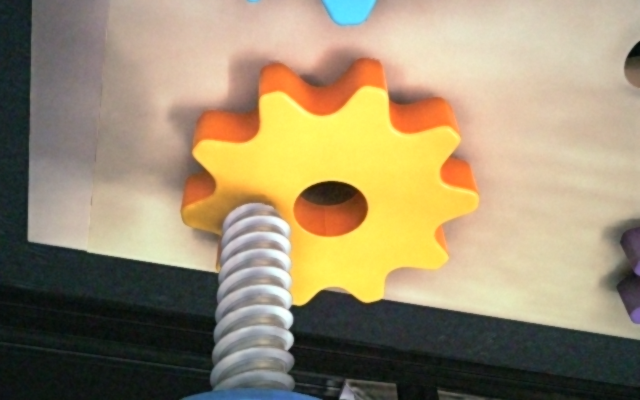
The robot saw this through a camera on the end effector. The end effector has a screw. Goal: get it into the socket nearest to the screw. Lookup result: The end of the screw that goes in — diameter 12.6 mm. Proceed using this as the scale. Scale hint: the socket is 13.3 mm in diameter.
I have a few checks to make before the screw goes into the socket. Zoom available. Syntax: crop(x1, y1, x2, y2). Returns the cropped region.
crop(70, 30, 440, 400)
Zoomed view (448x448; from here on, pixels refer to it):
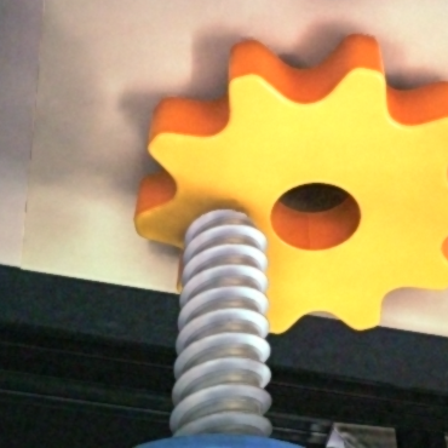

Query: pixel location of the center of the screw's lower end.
[222, 236]

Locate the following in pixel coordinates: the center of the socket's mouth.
[315, 218]

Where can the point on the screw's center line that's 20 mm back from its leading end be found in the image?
[218, 339]

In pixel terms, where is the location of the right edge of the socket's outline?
[360, 218]

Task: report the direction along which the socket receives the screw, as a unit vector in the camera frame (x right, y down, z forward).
[-0.03, -0.65, 0.76]

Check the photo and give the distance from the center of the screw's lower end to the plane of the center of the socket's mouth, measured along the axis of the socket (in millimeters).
1.8

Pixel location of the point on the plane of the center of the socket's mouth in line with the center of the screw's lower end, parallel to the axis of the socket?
[222, 227]

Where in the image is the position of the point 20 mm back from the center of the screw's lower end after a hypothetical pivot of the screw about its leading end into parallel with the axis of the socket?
[216, 338]

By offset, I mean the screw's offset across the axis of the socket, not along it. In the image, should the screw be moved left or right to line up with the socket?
Right

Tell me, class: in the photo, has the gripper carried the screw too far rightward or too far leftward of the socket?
It has carried it too far leftward.

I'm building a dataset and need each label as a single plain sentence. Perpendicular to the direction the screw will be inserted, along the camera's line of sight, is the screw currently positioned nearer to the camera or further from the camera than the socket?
It is positioned further from the camera.

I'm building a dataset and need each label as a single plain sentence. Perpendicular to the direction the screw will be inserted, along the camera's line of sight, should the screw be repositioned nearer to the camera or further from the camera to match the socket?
It should be repositioned nearer to the camera.

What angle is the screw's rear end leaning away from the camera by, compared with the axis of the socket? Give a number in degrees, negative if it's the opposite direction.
0

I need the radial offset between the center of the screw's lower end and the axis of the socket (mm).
14.0

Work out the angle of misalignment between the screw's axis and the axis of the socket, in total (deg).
1
